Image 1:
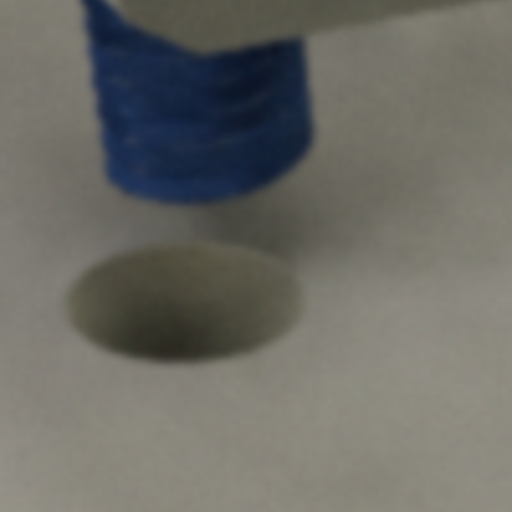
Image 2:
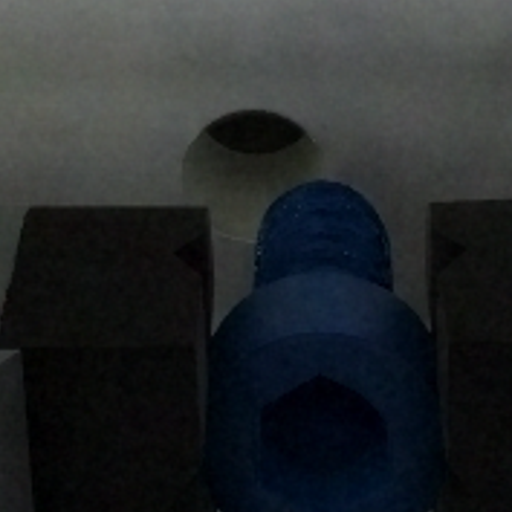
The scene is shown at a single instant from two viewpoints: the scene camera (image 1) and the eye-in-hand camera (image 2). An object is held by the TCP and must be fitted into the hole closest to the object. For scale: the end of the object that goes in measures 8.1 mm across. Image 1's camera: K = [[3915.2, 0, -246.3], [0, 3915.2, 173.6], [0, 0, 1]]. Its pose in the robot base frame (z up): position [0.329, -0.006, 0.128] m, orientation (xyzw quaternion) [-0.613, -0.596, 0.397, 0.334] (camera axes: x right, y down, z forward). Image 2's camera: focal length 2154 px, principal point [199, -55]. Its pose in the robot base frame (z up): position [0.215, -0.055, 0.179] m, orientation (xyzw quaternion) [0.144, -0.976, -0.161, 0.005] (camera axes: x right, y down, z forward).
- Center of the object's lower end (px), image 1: [209, 150]
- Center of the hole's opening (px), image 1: [186, 298]
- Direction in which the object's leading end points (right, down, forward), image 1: [0.16, 0.85, 0.49]
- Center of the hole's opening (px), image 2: [253, 177]
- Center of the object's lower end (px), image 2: [323, 243]
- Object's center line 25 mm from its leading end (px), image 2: [322, 424]
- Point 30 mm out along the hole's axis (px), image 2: [245, 428]
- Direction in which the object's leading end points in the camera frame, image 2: [0.06, -0.23, 0.97]
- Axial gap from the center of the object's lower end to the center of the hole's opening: 4 mm
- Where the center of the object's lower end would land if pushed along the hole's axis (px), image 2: [322, 217]
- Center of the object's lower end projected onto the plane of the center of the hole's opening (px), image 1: [212, 233]
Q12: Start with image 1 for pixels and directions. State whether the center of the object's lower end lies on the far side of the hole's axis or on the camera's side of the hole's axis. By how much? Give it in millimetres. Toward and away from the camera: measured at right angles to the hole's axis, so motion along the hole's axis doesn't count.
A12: Far side, 5 mm
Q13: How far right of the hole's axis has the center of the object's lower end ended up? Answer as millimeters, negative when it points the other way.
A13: 1
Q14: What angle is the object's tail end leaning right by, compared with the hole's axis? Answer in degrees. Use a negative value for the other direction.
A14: -4
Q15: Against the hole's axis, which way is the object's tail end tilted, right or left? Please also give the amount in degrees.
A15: Left, 4 degrees
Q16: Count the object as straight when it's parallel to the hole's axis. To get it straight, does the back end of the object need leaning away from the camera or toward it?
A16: Away from the camera
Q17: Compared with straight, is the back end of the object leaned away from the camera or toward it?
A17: Toward the camera
